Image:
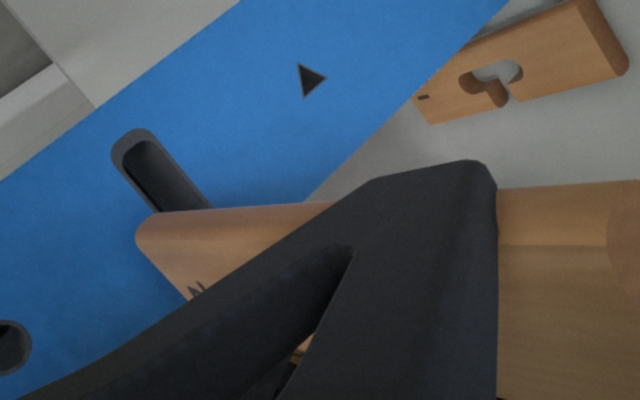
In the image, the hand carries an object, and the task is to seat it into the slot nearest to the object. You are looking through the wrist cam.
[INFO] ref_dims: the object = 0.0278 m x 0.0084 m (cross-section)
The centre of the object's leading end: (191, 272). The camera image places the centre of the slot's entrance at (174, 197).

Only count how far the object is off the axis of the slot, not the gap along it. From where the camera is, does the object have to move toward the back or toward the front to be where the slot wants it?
back
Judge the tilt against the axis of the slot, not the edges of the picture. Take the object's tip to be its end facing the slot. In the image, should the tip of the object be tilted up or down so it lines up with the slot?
up
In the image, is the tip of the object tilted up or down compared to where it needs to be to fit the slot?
down
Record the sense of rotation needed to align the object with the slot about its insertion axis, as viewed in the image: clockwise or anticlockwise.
clockwise
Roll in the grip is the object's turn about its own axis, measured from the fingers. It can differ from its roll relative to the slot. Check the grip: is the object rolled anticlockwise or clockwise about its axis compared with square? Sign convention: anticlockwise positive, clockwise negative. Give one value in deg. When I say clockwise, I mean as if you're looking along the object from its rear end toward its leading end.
1
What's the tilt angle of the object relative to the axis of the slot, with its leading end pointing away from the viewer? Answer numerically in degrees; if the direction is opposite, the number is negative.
-7
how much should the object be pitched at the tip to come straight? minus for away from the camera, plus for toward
-7°
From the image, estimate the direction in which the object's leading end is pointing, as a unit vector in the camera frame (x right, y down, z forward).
[-0.60, 0.04, 0.80]
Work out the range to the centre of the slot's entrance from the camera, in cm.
14.9 cm
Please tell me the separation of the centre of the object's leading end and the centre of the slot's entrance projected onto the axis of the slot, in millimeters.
19 mm
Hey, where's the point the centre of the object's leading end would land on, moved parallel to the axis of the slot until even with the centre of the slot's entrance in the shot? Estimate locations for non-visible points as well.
(162, 266)
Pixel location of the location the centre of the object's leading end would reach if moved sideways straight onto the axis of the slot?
(203, 194)
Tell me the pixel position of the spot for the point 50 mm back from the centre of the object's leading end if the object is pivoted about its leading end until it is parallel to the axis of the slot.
(317, 301)
